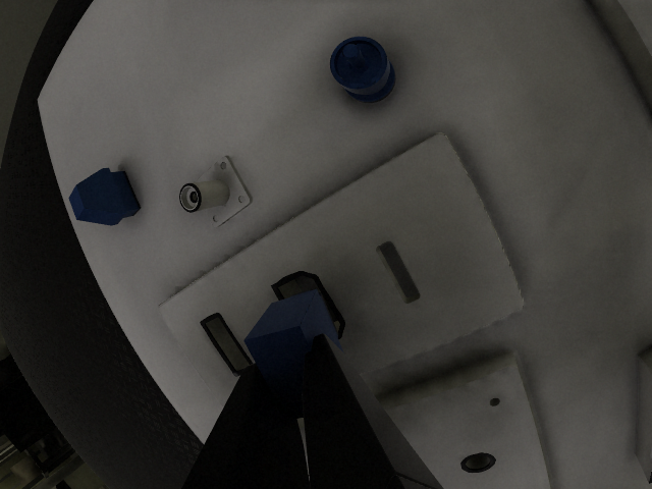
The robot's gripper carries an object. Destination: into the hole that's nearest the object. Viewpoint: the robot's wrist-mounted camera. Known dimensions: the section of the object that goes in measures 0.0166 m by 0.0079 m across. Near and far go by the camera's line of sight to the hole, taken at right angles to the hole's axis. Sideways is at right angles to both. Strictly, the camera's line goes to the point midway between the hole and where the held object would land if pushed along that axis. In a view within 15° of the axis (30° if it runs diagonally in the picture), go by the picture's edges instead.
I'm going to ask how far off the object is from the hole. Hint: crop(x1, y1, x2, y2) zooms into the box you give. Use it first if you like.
crop(160, 200, 370, 410)
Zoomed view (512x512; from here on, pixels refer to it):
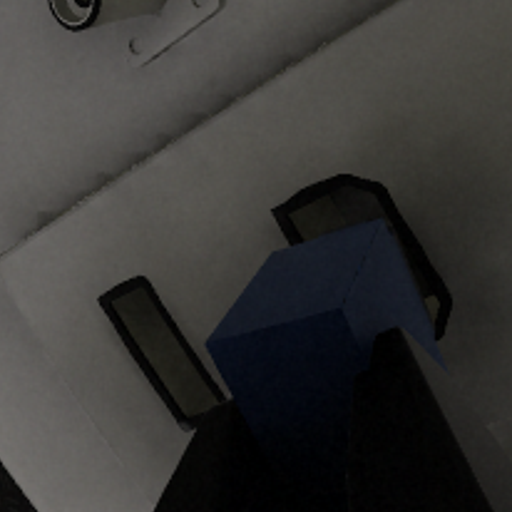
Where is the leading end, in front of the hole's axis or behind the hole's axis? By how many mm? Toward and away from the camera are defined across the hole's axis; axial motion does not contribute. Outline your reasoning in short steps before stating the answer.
Leading end at [382, 288], hole at [366, 268]
Gap along the axis ≈ 5.0 mm
Pushed straight in, it lands at [396, 269]
Its miss has a component of 17.2 px toward the viewer
Scale that way ≈ 7.28 px/mm
Offset = 17.2 / 7.28 = 2.4 mm
So: In front, 2.4 mm
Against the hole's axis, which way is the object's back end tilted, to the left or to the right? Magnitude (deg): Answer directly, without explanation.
Right, 7°
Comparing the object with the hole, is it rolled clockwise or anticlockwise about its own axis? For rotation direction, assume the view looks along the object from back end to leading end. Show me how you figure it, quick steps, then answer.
Across its leading end, its midline runs from [349, 298] to [415, 279]
Matched to the hole, that would run from [352, 303] to [412, 273]
So it's rolled about 10° clockwise
So: Clockwise
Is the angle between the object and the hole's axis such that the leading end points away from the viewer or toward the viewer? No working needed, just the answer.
Away
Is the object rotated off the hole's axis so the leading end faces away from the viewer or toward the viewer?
Away
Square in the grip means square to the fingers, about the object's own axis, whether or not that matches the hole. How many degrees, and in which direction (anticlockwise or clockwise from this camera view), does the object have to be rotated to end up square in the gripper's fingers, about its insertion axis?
9°, anticlockwise
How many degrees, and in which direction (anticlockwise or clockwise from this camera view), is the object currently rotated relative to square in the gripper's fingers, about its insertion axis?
9°, clockwise
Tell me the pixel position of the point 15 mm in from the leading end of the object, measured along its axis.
[354, 360]
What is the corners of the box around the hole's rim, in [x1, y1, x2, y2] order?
[284, 175, 451, 352]
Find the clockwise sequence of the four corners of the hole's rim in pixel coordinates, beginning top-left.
[284, 215], [363, 175], [451, 321], [369, 352]
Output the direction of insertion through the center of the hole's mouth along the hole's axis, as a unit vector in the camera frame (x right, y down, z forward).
[0.30, -0.24, 0.92]
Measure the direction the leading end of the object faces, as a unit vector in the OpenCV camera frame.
[0.14, -0.23, 0.96]
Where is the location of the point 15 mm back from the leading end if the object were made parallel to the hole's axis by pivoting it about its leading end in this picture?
[329, 359]
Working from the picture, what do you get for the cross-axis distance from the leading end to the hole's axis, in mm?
3.6 mm
